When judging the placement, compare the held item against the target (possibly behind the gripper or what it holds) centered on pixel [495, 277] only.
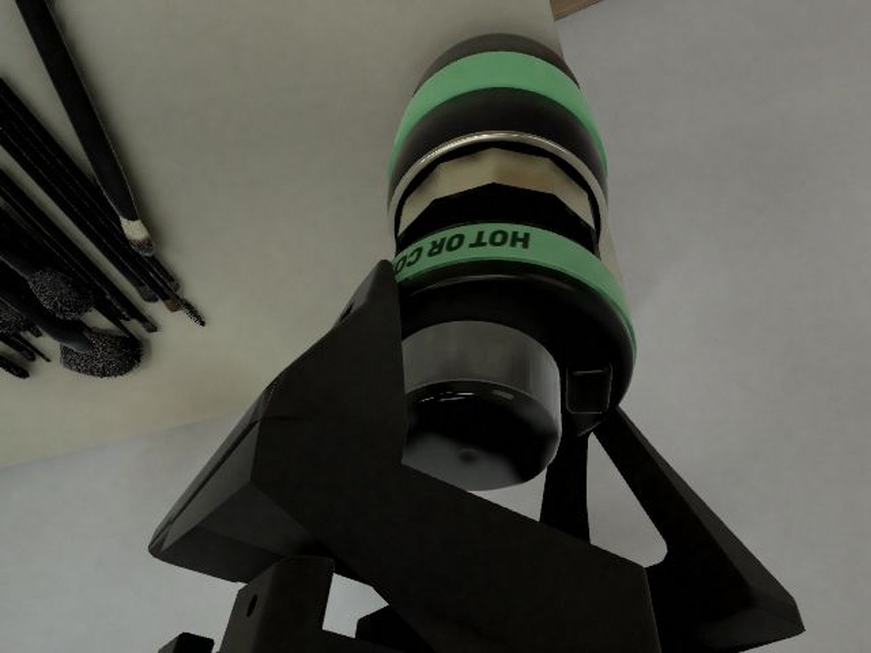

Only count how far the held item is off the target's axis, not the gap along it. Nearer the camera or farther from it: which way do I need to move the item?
Nearer the camera.
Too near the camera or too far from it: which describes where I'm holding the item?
Too far from it.
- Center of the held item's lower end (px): (493, 321)
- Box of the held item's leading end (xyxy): [372, 217, 619, 397]
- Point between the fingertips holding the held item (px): (485, 336)
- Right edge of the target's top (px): (602, 276)
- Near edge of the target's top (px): (495, 183)
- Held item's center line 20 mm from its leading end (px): (492, 372)
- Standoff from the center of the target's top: 16 mm
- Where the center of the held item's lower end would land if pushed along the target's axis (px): (493, 287)
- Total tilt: 0 deg
